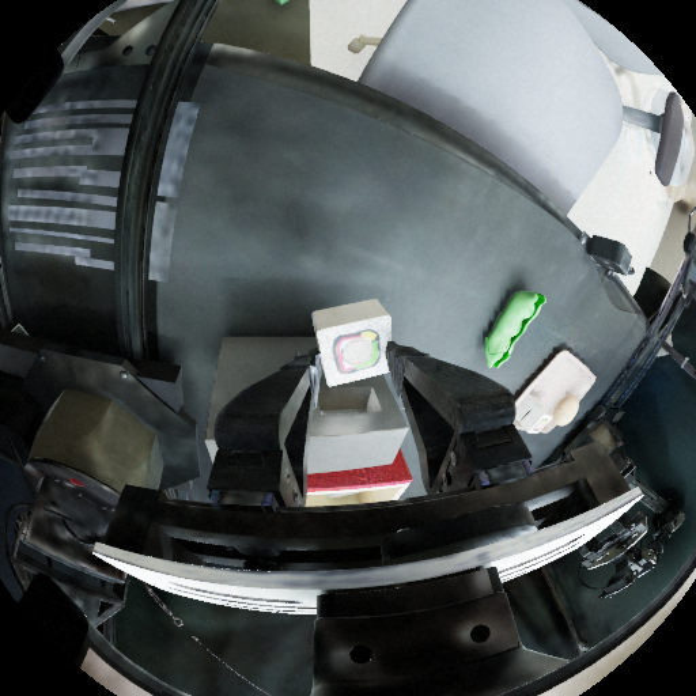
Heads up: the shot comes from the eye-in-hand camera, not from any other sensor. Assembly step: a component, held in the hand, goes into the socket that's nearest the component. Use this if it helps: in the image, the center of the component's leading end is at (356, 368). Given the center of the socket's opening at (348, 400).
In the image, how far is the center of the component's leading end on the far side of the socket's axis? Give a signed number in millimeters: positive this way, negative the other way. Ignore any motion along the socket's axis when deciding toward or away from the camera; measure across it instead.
-0.1
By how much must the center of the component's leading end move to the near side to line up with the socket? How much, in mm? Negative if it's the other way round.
-0.1
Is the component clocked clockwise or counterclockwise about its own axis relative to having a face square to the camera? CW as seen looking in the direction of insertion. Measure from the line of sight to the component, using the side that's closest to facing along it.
counterclockwise
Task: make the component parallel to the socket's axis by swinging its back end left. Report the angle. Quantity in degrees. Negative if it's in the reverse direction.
-14
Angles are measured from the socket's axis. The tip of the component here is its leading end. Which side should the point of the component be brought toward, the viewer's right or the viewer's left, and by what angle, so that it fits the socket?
The viewer's left, 14°
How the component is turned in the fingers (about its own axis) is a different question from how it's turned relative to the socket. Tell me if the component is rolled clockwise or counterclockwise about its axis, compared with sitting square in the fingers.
counterclockwise
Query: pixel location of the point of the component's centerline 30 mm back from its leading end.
(351, 323)
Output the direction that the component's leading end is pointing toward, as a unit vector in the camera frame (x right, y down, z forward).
[0.10, 0.81, 0.57]
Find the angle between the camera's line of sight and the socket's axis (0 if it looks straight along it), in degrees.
46°
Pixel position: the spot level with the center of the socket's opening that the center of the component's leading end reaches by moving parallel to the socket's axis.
(348, 400)
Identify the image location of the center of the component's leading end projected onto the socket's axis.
(355, 368)
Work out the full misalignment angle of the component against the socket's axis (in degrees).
15°
